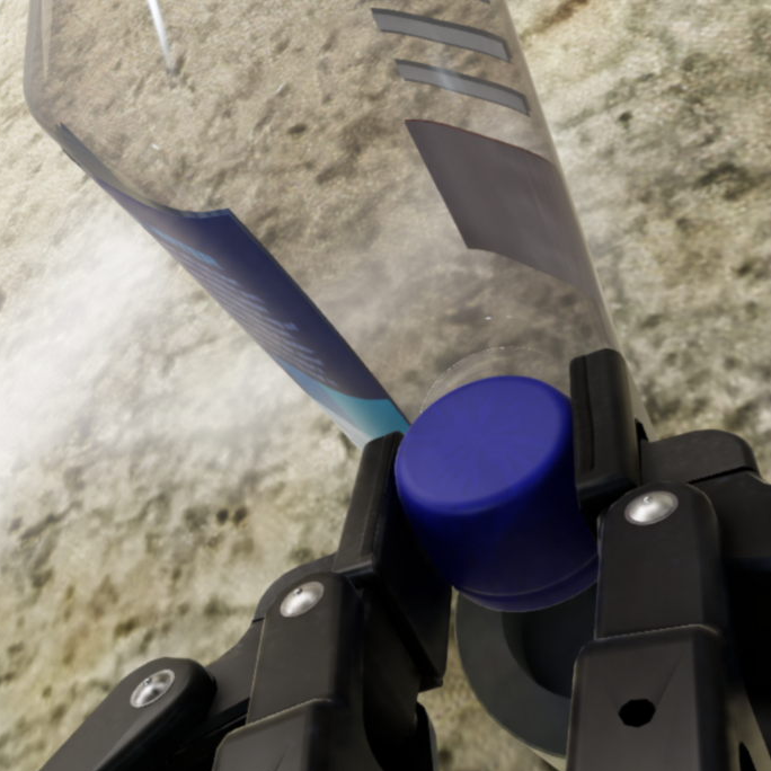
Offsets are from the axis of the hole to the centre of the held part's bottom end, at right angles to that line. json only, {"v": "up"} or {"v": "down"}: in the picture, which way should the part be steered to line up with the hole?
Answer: {"v": "down"}

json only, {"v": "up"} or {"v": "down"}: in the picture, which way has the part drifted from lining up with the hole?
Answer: {"v": "up"}

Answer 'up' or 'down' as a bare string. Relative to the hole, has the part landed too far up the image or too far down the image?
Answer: up

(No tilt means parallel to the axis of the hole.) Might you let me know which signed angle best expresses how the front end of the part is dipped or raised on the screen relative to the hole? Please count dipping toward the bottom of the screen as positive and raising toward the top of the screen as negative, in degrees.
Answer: +15.6°

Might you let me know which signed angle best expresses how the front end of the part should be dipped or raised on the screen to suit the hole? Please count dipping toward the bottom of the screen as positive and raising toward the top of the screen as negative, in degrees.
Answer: -15.6°

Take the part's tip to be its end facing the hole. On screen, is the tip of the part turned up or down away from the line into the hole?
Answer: down

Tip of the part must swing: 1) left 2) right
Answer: 1

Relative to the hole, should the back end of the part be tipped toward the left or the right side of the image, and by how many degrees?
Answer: Toward the right side, 1.9 degrees

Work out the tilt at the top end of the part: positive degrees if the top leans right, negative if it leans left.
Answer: -1.9°

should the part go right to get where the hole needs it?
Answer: yes
